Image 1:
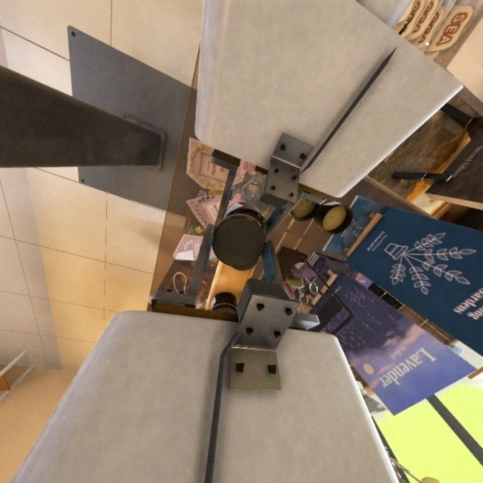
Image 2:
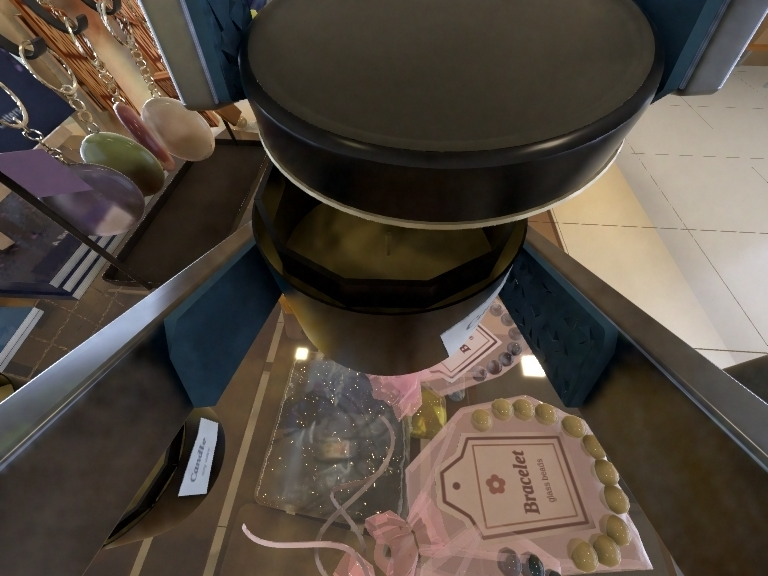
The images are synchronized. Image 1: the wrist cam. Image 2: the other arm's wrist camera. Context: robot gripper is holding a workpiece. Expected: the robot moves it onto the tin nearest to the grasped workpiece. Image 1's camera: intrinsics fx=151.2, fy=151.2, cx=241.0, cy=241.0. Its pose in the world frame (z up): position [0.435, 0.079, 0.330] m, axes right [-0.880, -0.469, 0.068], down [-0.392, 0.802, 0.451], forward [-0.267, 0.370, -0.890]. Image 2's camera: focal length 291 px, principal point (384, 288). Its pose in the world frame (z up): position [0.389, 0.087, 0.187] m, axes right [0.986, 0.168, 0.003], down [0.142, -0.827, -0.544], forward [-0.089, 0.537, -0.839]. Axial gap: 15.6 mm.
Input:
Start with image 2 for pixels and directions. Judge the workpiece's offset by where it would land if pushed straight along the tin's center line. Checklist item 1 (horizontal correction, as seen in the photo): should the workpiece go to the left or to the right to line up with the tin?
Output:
Left
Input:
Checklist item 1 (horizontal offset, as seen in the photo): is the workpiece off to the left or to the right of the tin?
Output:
Right
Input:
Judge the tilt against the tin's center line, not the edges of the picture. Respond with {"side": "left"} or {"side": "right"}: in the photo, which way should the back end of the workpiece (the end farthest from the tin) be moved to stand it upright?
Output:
{"side": "right"}
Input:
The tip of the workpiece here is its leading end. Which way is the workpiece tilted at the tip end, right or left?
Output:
Right
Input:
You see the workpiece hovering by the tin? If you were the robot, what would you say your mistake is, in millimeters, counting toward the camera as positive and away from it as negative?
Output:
-7.0 mm
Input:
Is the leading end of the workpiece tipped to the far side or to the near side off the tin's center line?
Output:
far side
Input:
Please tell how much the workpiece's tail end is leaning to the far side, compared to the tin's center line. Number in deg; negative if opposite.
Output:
-7
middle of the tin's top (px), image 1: (245, 232)
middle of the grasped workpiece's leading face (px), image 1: (238, 240)
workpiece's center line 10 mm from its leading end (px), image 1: (239, 243)
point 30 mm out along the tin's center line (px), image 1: (247, 243)
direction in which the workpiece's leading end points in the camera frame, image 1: [-0.15, -0.36, 0.92]
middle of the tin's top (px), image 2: (389, 179)
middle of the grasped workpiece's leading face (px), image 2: (433, 88)
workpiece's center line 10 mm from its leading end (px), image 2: (440, 23)
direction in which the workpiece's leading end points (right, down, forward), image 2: [0.04, 0.44, 0.90]
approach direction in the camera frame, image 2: [0.00, 0.54, 0.84]
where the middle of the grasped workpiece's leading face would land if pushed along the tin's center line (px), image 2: (423, 162)
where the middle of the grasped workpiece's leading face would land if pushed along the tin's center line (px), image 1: (237, 235)
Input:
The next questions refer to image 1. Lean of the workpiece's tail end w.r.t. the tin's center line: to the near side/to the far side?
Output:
near side
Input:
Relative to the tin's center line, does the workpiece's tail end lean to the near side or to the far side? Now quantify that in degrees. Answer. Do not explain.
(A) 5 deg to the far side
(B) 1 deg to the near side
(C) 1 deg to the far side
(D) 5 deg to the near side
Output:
D
